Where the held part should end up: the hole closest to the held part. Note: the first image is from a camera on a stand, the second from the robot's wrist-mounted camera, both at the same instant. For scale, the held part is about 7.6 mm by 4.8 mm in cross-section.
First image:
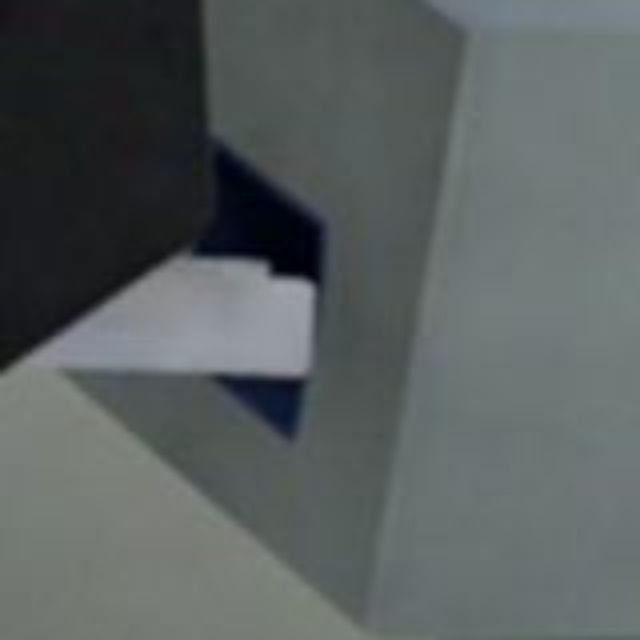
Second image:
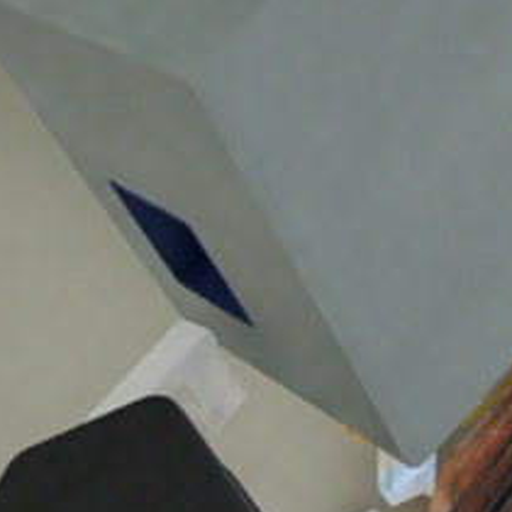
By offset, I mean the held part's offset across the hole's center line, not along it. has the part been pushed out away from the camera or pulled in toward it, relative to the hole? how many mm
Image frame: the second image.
pushed out away from the camera, 5 mm
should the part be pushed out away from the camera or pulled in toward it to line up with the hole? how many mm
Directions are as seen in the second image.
pulled in toward the camera, 5 mm
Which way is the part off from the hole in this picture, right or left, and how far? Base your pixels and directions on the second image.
Right, 8 mm
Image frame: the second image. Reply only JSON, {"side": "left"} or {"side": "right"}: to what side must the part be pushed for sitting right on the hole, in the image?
{"side": "left"}
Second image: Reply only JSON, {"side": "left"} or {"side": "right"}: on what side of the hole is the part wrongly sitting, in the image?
{"side": "right"}
